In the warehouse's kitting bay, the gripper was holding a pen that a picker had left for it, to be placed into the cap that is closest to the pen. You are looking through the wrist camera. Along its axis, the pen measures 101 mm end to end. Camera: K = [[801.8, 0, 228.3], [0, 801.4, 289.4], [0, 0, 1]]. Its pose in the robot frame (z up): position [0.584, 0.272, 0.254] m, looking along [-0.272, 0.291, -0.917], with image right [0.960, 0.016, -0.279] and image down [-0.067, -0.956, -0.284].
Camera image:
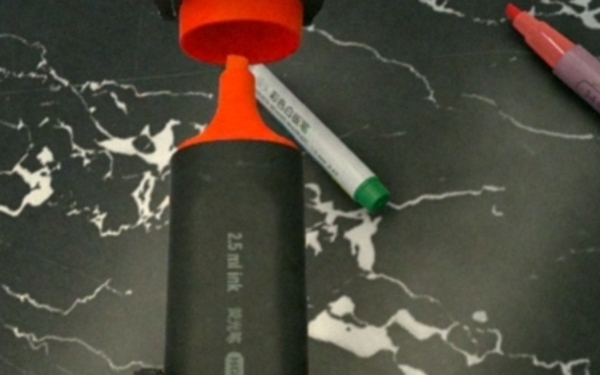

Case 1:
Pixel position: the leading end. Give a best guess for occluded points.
[237, 54]
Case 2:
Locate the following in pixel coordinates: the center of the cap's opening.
[240, 43]
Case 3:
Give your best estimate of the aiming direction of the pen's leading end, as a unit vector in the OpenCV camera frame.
[0.01, -0.92, 0.39]
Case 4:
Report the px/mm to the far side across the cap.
2.8
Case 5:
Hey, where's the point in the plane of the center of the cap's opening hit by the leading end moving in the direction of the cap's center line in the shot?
[237, 43]
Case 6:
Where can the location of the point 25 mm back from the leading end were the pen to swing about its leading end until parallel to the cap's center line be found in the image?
[234, 156]
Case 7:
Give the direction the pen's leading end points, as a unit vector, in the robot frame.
[-0.04, 0.99, -0.10]
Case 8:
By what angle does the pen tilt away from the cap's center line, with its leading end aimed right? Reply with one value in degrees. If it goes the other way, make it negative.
-1
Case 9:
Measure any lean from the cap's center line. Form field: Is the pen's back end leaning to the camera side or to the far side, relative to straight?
The back end leans 4° to the camera side.
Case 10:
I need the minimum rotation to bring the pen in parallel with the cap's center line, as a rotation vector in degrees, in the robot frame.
[4, 0, -2]
